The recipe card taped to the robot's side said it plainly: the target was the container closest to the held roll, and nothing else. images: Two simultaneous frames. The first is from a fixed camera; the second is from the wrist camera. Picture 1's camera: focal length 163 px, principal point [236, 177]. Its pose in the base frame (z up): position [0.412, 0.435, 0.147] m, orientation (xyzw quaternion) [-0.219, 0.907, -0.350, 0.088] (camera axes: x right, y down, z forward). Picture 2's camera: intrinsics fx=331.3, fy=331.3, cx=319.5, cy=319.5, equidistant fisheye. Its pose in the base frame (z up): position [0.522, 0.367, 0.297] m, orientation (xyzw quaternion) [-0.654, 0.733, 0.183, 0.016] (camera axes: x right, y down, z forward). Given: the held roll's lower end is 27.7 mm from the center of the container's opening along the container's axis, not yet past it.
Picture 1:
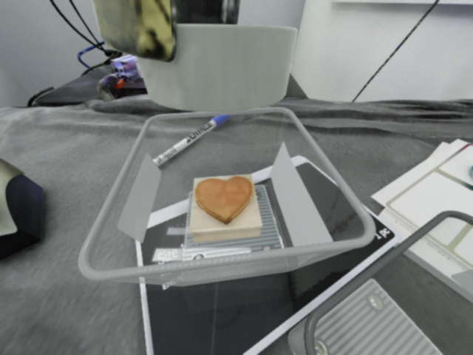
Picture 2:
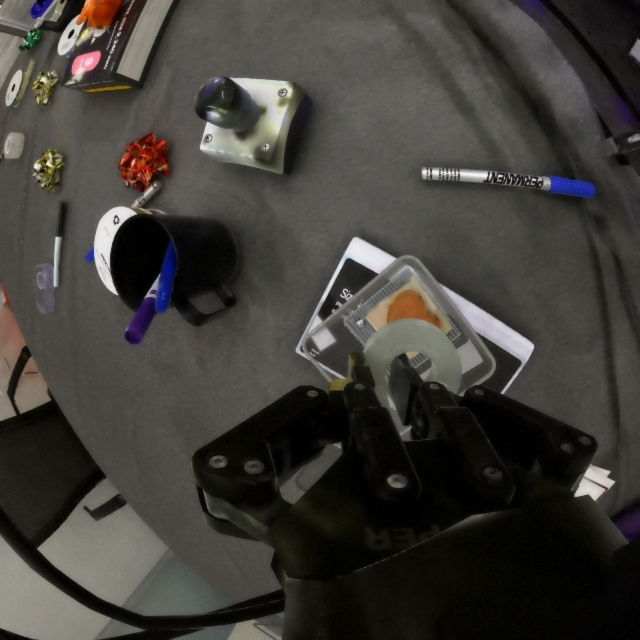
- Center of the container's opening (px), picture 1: [226, 155]
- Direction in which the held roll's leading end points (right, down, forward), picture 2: [0.16, -0.20, 0.97]
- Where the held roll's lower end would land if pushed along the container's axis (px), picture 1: [223, 144]
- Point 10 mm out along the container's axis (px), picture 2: [397, 363]
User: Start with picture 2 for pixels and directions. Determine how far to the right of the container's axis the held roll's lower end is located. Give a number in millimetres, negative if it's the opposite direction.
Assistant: +6
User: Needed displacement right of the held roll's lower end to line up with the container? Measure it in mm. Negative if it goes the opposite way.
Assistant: -6
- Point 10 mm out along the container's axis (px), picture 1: [225, 138]
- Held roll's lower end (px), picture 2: [408, 365]
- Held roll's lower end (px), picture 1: [219, 89]
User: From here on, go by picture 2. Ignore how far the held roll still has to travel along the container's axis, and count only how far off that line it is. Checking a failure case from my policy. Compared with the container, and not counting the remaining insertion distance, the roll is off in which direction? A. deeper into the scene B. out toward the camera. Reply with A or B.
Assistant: B
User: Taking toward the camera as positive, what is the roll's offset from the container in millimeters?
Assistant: 7 mm
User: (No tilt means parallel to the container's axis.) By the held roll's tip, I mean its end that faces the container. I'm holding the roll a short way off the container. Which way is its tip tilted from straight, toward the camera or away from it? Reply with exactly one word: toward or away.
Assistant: away
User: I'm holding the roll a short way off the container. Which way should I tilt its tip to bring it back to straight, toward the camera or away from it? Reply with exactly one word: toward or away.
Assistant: toward
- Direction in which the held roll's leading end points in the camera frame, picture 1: [-0.01, 0.76, 0.65]
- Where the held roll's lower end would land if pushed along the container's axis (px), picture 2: [408, 348]
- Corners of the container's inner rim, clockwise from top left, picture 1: [150, 115], [287, 107], [381, 236], [73, 275]
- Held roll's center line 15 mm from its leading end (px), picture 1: [216, 42]
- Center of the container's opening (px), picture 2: [398, 357]
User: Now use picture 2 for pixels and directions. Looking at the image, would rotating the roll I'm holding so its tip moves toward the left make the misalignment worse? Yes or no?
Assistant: Yes
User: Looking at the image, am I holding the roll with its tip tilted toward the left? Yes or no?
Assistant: Yes
